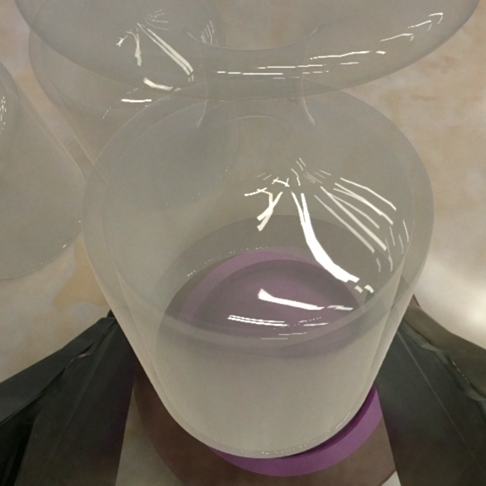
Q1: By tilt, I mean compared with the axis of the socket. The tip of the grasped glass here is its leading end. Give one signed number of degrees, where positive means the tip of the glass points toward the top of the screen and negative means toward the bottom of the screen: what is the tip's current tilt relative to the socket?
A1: -15.6
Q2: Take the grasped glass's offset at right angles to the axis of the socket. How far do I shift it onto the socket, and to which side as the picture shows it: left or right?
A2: 6.5 mm to the right
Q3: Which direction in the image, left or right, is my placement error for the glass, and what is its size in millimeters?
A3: Left, 6.5 mm
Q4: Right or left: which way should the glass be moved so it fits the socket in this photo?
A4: right
